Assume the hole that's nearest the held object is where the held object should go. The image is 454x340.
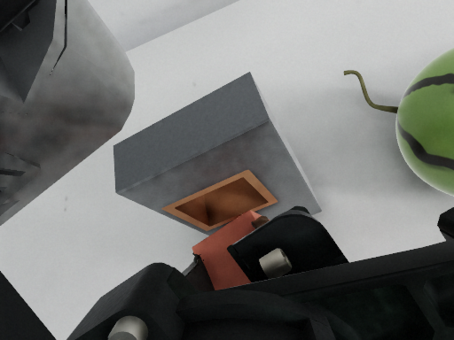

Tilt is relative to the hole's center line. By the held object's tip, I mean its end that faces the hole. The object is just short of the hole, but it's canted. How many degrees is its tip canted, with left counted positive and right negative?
+12°

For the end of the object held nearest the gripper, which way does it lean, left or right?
right

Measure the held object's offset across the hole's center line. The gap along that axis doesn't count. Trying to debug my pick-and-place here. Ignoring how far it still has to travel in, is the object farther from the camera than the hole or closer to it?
Farther

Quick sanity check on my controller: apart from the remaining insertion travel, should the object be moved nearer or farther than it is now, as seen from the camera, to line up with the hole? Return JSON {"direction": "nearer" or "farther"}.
{"direction": "nearer"}

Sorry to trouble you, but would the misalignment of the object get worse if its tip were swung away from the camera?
No

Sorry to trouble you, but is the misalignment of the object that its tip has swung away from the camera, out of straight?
No

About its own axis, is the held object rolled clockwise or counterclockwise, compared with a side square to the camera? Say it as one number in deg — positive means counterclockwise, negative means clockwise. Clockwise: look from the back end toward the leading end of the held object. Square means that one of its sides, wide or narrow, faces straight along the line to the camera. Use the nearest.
17
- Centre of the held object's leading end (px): [233, 232]
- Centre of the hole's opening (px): [224, 205]
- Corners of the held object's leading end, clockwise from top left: [190, 247], [249, 209], [270, 219], [220, 250]
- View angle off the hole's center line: 65°
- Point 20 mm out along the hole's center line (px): [234, 242]
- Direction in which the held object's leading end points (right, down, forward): [-0.44, -0.78, 0.45]
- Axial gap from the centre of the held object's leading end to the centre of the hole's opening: 9.9 mm
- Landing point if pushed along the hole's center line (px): [229, 215]
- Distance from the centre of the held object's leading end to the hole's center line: 14.3 mm
